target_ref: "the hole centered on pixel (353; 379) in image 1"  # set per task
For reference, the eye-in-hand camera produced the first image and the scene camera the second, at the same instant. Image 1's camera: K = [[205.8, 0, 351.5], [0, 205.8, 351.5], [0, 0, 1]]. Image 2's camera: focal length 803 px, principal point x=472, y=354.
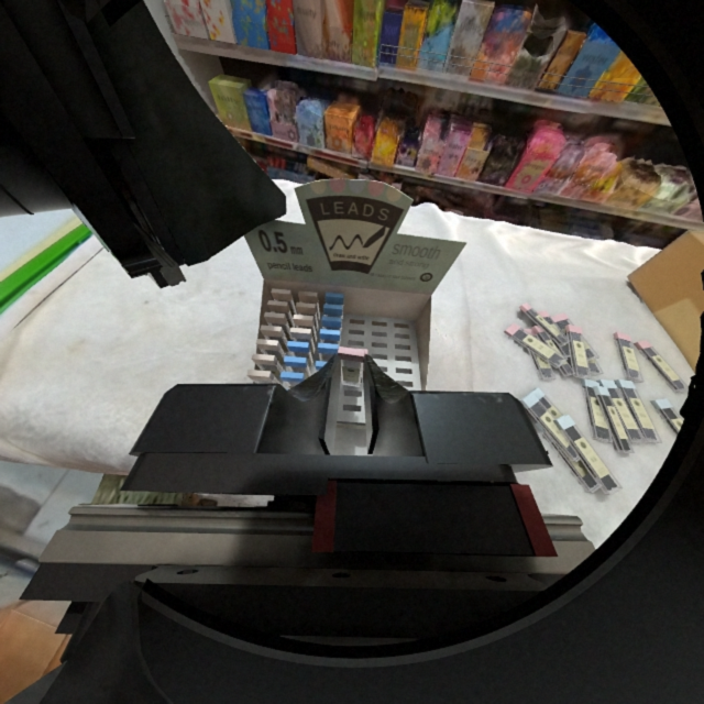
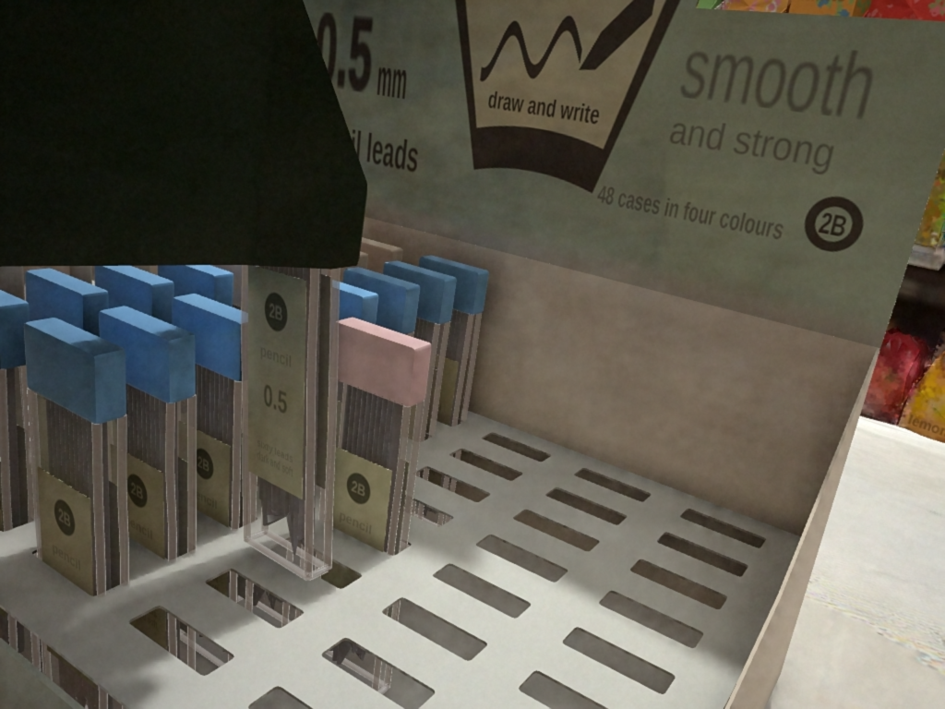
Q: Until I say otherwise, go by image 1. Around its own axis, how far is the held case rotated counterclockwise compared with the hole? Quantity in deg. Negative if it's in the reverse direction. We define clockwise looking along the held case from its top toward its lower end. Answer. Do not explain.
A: -6

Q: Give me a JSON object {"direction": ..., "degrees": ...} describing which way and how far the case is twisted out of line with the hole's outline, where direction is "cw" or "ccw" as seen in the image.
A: {"direction": "cw", "degrees": 6}

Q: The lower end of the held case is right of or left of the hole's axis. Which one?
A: left

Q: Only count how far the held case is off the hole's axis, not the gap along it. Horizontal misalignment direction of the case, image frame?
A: left

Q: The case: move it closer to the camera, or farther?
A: Farther

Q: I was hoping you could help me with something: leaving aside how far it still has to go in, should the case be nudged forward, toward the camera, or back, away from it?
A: back

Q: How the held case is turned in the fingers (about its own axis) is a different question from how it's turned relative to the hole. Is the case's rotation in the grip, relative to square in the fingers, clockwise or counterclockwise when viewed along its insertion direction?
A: Clockwise

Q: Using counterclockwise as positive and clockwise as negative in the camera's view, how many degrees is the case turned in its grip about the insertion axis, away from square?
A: -8°

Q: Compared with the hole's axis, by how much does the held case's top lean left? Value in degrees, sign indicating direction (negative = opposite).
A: 4
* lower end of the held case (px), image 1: x=351, y=383
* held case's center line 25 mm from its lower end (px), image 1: x=351, y=375
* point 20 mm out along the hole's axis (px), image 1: x=355, y=373
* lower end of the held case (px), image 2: x=286, y=556
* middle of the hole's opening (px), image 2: x=314, y=561
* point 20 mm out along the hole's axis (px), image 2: x=323, y=459
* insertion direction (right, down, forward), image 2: [-0.13, 0.94, 0.32]
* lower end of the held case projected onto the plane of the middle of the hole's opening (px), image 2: x=285, y=567
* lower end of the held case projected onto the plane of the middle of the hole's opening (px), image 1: x=351, y=384
